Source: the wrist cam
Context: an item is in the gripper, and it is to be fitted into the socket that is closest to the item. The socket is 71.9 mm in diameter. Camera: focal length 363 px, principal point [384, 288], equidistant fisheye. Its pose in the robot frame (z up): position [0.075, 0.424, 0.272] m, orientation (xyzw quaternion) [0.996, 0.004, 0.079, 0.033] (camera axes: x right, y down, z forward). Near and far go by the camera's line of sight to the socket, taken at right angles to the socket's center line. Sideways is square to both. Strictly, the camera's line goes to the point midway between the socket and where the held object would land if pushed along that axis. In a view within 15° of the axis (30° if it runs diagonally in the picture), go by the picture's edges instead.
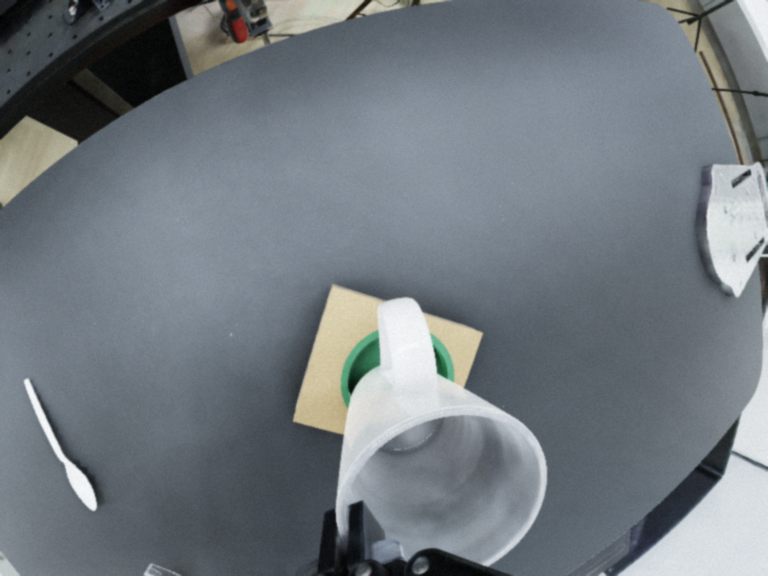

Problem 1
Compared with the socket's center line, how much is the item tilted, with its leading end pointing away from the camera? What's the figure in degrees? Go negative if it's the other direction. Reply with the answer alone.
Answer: 5
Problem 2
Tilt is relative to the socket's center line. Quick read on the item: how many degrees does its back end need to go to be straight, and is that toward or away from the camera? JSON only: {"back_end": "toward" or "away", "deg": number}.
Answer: {"back_end": "away", "deg": 5}
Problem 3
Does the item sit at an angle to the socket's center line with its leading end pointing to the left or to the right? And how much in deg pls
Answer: 0°
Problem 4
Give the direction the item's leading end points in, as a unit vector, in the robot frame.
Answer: [0.04, -0.07, -1.00]
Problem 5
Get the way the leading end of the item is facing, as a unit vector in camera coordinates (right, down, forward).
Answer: [-0.11, 0.01, 0.99]
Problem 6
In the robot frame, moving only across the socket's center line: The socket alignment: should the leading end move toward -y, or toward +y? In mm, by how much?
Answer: +y, 18 mm
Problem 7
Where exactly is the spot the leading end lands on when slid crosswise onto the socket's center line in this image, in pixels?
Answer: [400, 384]
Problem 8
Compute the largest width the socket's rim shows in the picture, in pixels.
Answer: 102 px
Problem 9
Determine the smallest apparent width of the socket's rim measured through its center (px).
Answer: 93 px
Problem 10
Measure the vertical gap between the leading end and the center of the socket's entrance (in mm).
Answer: 6 mm
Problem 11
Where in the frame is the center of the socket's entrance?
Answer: [399, 382]
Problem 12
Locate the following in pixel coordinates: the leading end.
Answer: [398, 408]
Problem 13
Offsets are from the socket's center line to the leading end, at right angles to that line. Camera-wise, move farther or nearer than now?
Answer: Nearer
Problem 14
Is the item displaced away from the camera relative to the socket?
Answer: Yes
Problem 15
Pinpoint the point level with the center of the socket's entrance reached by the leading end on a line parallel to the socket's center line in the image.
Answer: [396, 405]
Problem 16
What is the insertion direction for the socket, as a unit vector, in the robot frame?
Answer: [0.00, 0.00, -1.00]
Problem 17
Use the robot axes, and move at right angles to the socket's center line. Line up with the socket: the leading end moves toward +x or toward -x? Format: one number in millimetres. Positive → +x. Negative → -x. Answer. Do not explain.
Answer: 1
